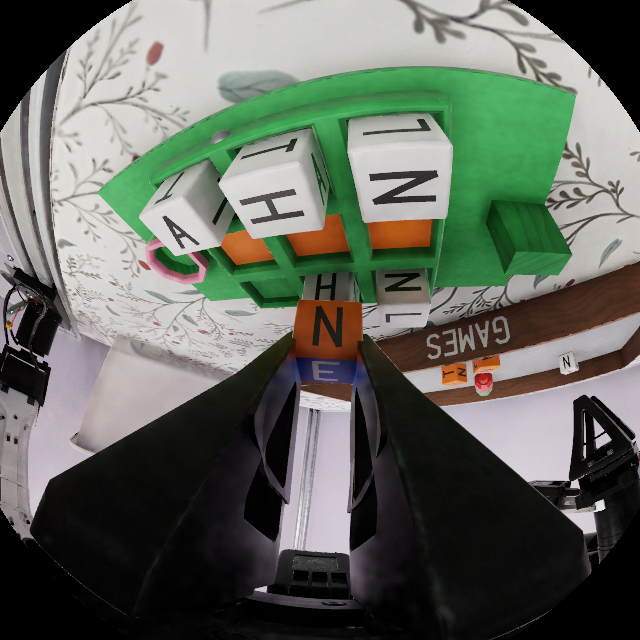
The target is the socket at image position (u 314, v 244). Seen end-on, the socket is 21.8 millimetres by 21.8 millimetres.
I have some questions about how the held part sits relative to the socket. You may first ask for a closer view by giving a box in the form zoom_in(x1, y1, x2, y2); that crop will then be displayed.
zoom_in(220, 150, 500, 430)
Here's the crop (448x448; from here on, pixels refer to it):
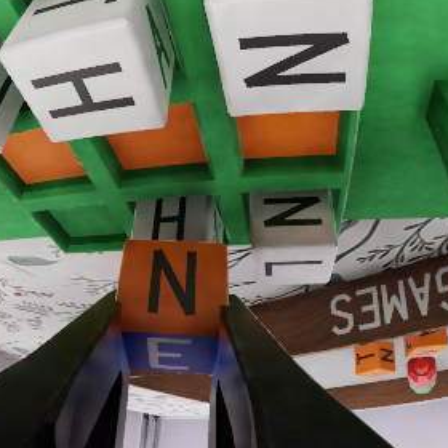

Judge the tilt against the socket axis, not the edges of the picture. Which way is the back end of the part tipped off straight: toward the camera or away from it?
The back end is tipped toward the camera.

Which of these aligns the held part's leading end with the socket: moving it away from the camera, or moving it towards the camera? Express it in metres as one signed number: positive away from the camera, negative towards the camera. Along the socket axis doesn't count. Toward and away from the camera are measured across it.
-0.0116

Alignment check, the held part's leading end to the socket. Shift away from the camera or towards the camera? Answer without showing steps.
Towards

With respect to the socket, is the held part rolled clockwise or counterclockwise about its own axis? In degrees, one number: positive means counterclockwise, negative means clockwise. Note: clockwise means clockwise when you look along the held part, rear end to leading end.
-13

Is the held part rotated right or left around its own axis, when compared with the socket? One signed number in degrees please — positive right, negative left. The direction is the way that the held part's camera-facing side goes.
+13

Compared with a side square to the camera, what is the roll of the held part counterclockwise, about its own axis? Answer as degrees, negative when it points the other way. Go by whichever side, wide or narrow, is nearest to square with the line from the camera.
+2
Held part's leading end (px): (175, 267)
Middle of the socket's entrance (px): (151, 150)
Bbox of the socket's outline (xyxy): [80, 103, 214, 188]
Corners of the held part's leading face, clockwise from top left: (124, 235), (227, 239), (218, 294), (132, 290)
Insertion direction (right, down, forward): [0.10, -0.90, 0.43]
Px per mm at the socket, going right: 4.7
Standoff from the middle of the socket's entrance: 0.0215 m
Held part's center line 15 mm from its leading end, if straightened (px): (169, 335)
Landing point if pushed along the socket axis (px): (182, 187)
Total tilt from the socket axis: 9 degrees
